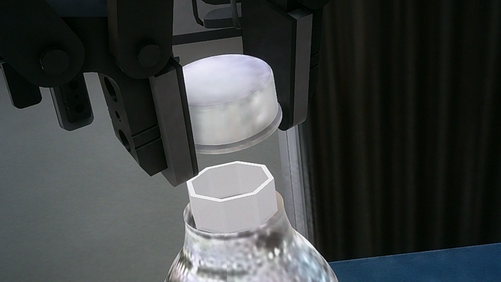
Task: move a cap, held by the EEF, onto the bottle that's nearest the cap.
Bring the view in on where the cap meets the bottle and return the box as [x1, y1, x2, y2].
[170, 50, 350, 230]
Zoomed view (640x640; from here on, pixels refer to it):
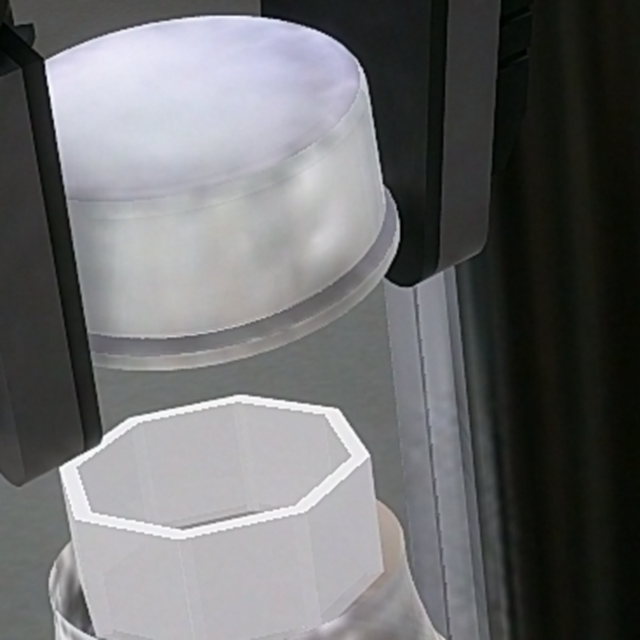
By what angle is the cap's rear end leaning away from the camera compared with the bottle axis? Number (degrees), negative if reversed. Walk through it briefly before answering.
If it were straight, the cap would be seen about 70° from end-on
It's seen about 59° from end-on
Its rear end leans 70 - 59 = 11° closer to the camera, so its bottom points farther from the camera
So: -11
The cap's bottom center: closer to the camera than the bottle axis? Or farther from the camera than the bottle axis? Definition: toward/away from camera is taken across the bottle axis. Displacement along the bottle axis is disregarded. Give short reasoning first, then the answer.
Bottom at [200, 255], bottle at [212, 461]
Gap along the axis ≈ 17.4 mm
Pushed straight on, it lands at [231, 454]
Its miss has a component of 4.1 px farther from the camera
Scale that way ≈ 5.31 px/mm
Offset = 4.1 / 5.31 = 0.8 mm
So: farther
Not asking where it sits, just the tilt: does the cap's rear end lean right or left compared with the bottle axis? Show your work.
Bottom at [200, 255]
10 mm back along its center line: [178, 143]
If it were straight, that would be at [182, 133]
The difference has a component of 5.7 px left
At about 13.17 px/mm, that's 5.7 / 13.17 = 0.4 mm
Its rear end leans asin(0.4 / 10) = 2° that way, so its bottom points right
So: left
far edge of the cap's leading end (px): [184, 163]
